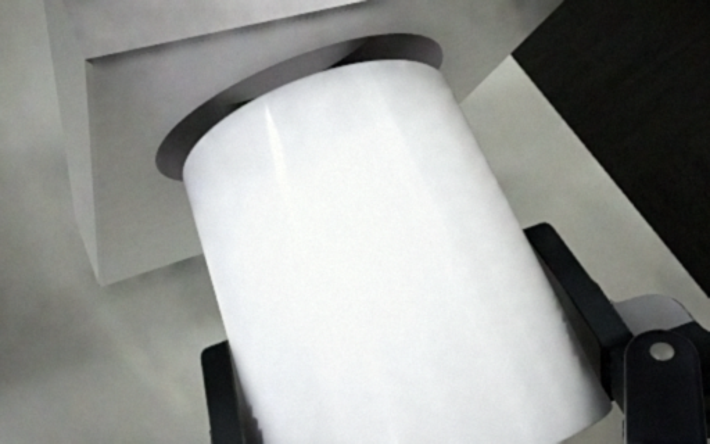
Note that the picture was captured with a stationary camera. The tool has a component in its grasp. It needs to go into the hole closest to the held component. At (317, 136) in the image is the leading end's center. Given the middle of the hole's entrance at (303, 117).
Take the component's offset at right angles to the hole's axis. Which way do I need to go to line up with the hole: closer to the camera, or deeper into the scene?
Closer to the camera.
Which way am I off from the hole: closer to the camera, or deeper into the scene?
Deeper into the scene.
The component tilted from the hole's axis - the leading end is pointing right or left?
right
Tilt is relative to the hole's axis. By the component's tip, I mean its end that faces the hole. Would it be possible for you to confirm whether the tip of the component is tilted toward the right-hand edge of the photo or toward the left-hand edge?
It is tilted toward the right-hand edge.
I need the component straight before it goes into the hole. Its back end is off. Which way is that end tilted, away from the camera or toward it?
Toward the camera.
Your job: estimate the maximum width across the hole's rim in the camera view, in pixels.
308 px
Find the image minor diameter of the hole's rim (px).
99 px
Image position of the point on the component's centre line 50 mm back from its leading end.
(394, 335)
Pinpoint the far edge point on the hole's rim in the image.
(319, 153)
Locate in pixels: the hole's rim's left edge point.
(163, 175)
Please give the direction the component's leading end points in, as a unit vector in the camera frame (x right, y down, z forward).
[-0.35, -0.90, 0.25]
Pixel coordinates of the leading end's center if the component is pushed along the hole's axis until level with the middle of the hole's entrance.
(310, 118)
